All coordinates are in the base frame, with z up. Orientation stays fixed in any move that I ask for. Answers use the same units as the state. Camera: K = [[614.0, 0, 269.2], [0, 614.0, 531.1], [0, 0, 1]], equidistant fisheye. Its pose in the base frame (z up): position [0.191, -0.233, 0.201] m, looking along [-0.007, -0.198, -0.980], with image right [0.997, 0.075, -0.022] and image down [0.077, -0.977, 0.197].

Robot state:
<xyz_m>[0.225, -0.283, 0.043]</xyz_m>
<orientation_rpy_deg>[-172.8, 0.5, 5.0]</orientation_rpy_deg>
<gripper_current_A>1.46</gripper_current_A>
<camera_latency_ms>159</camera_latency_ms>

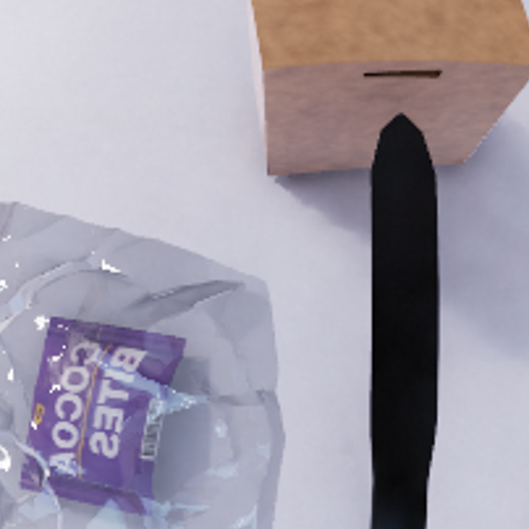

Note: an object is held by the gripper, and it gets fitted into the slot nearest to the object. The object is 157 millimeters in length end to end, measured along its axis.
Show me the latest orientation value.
[-172.8, 0.5, 5.0]
